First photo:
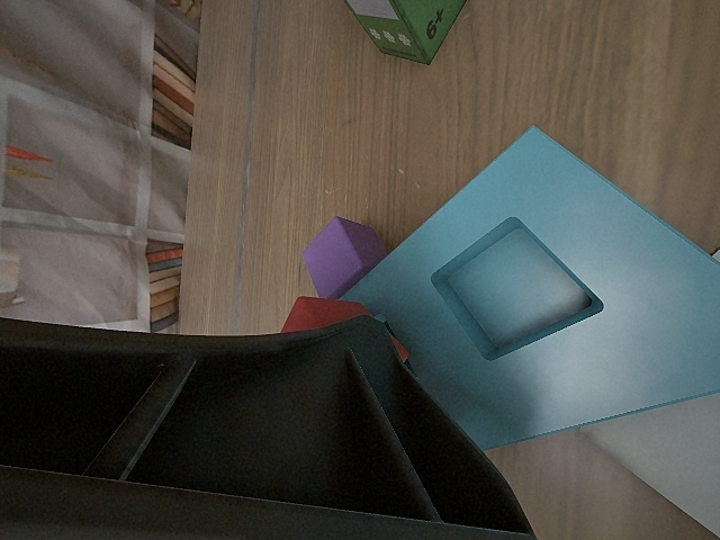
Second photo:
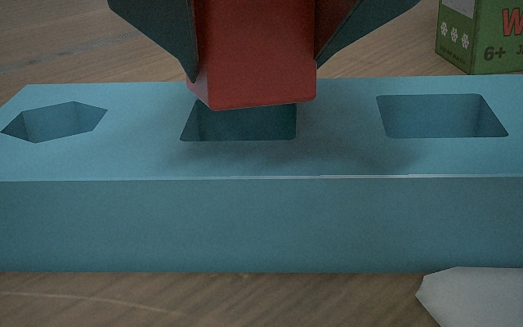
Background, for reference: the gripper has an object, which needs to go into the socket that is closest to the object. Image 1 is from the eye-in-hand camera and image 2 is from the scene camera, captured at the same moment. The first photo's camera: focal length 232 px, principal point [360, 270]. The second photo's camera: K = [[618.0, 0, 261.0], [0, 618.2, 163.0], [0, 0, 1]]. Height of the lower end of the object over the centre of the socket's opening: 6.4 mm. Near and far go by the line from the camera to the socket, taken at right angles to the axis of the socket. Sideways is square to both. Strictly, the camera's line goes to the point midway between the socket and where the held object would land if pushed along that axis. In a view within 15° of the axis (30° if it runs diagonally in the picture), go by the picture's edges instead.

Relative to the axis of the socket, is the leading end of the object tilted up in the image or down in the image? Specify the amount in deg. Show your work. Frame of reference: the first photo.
Leading end at [364, 354]
10 mm back along its center line: [350, 356]
If it were straight, that would be at [351, 359]
The difference has a component of 3.1 px up in the image
At about 2.12 px/mm, that's 3.1 / 2.12 = 1.5 mm
Its back end leans asin(1.5 / 10) = 9° that way, so its leading end points down in the image
Answer: 9° down
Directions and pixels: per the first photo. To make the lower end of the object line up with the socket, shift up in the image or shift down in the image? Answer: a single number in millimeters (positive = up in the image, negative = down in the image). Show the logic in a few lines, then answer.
Leading end at [364, 354], socket at [373, 365]
Gap along the axis ≈ 6.4 mm
Pushed straight in, it lands at [371, 352]
Its miss has a component of 12.9 px up in the image
Scale that way ≈ 1.94 px/mm
Offset = 12.9 / 1.94 = 6.6 mm
Answer: -6.6
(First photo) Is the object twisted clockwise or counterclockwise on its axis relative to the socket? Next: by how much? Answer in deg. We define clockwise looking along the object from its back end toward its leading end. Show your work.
Across its leading end, its midline runs from [344, 329] to [389, 386]
Matched to the socket, that would run from [351, 320] to [379, 395]
So it's rolled about 23° counterclockwise
Answer: 23° counterclockwise
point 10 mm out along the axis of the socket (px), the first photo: [362, 370]
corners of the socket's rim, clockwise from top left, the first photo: [335, 346], [381, 311], [425, 390], [365, 417]
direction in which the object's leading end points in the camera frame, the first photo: [0.68, 0.17, 0.72]
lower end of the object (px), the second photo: [248, 95]
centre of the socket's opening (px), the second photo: [241, 117]
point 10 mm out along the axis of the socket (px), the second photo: [240, 93]
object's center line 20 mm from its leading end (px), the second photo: [247, 44]
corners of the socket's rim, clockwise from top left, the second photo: [196, 98], [297, 96], [295, 140], [178, 141]
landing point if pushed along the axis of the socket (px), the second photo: [249, 111]
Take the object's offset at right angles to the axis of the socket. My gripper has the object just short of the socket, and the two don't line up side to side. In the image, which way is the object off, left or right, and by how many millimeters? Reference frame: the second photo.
Right, 3.2 mm
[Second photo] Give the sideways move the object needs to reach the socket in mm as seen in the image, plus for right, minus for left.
-3.2 mm
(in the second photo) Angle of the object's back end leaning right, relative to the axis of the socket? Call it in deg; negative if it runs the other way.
+2
